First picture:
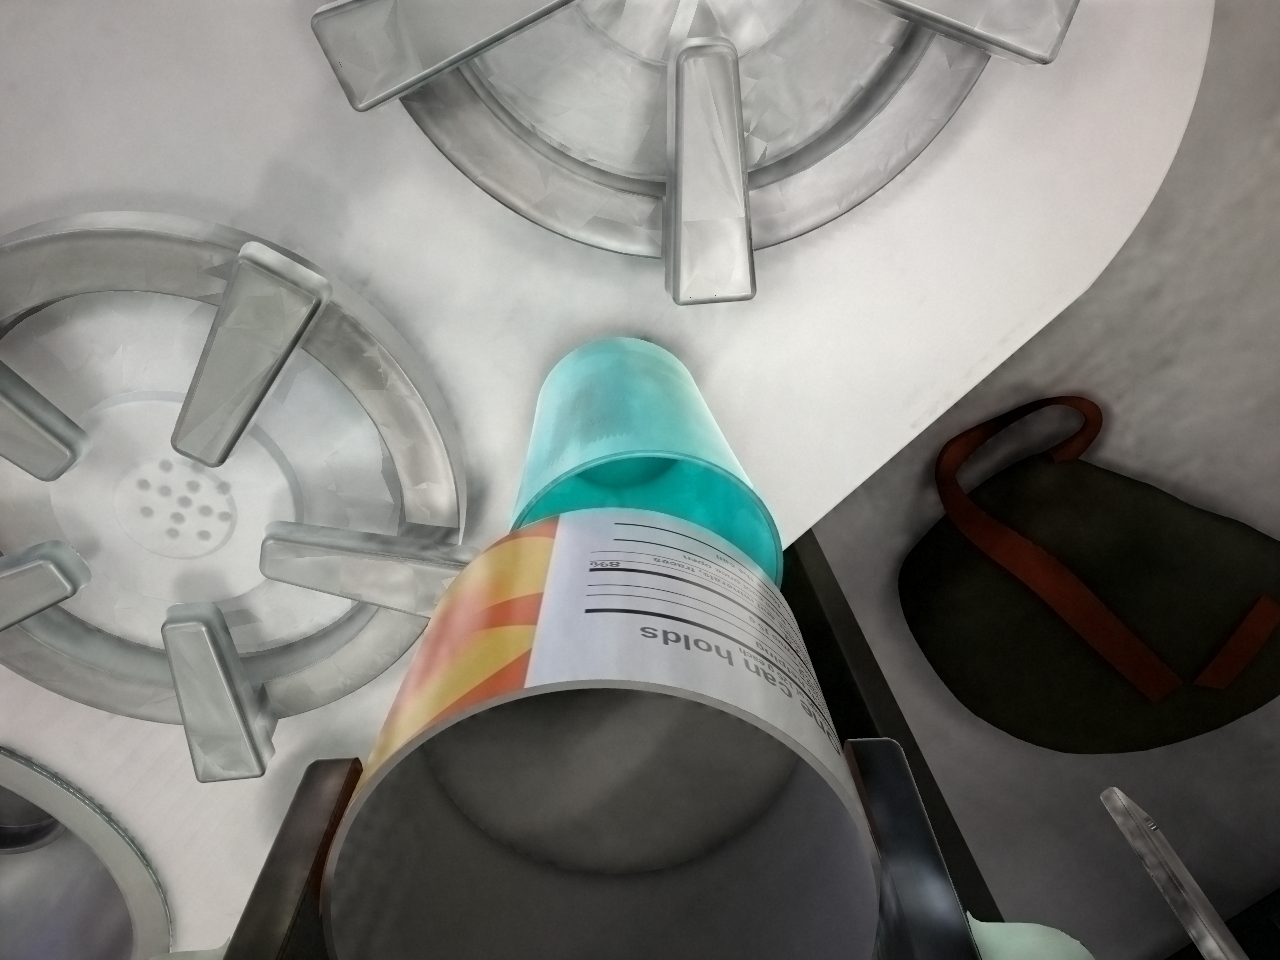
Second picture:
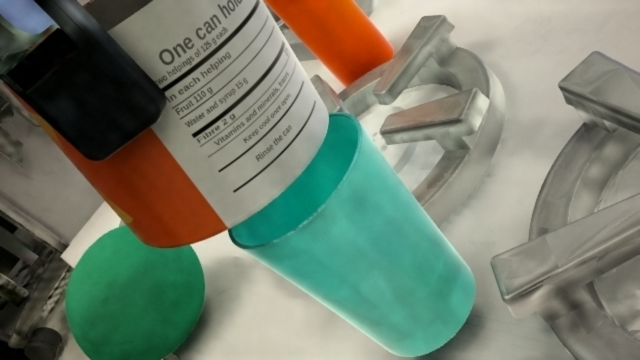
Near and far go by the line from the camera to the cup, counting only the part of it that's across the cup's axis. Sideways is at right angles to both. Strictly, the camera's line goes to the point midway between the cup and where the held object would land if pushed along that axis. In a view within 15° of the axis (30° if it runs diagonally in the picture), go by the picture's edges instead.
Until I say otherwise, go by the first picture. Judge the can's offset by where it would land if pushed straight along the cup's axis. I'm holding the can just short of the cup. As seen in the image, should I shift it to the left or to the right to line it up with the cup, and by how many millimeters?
To the right, 7 mm
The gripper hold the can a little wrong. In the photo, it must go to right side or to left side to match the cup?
Right side
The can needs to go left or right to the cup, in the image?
Right
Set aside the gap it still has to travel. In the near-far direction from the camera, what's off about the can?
It's too far from the camera.
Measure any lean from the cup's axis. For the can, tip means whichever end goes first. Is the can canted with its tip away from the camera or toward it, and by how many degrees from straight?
Tip away from the camera, 11°
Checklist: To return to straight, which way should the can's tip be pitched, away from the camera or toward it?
The tip should be pitched 11° toward the camera.
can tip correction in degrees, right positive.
-3
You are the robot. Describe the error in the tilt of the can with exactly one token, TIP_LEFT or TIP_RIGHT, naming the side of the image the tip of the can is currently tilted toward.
TIP_RIGHT
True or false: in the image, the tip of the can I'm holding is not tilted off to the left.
True
